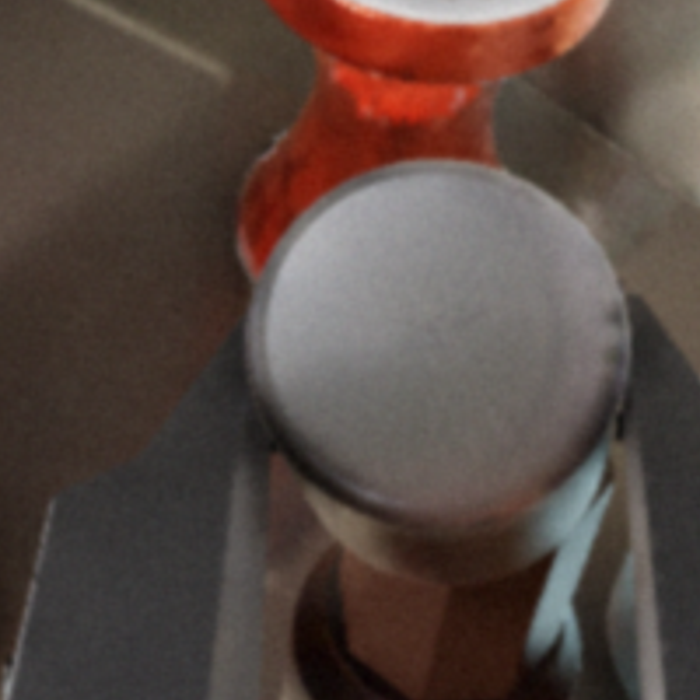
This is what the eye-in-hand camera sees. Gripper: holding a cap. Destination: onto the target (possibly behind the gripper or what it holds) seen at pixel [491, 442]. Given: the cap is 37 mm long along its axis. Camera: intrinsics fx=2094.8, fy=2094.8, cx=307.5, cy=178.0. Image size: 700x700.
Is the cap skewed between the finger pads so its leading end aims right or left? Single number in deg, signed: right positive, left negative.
+1

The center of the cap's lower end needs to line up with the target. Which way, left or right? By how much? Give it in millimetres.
right, 4.3 mm

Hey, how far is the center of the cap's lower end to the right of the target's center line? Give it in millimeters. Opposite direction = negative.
-4.3

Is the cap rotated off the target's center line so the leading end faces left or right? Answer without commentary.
right

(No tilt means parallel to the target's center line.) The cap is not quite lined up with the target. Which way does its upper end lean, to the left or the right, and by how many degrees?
To the left, 4°

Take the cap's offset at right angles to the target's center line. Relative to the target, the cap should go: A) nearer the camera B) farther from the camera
B

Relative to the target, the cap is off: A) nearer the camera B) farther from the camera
A

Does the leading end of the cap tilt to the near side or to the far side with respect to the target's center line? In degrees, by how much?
far side, 22°

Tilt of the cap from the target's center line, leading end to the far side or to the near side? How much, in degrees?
far side, 22°

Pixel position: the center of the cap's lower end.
(448, 428)

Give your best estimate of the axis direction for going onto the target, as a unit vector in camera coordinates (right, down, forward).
[-0.07, 0.62, 0.78]

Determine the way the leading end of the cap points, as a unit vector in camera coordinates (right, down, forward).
[0.10, 0.31, 0.95]

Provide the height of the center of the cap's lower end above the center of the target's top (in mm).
5.8 mm

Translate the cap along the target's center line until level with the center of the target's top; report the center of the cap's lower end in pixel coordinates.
(440, 460)

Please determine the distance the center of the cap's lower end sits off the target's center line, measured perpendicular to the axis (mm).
5.5 mm
